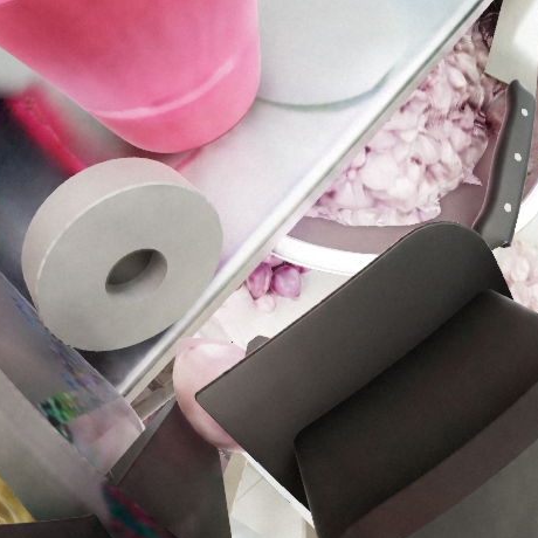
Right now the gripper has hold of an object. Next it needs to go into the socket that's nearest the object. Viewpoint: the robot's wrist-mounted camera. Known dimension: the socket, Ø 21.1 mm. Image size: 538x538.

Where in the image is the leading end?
[182, 341]
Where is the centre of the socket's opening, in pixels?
[137, 277]
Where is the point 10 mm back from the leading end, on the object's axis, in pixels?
[205, 368]
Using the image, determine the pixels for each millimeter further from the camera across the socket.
2.2
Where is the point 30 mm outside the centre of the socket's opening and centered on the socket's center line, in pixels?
[187, 346]
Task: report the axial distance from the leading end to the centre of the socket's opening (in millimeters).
28 mm
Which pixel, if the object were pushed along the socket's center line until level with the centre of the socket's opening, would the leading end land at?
[136, 278]
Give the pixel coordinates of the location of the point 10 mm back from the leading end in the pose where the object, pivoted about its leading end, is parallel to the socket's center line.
[202, 368]
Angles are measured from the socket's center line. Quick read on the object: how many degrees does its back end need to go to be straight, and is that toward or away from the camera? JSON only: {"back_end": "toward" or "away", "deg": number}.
{"back_end": "toward", "deg": 7.6}
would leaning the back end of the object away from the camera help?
no
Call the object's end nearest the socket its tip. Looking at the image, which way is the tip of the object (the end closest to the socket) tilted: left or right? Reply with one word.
left
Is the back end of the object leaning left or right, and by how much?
Right, 2.3°
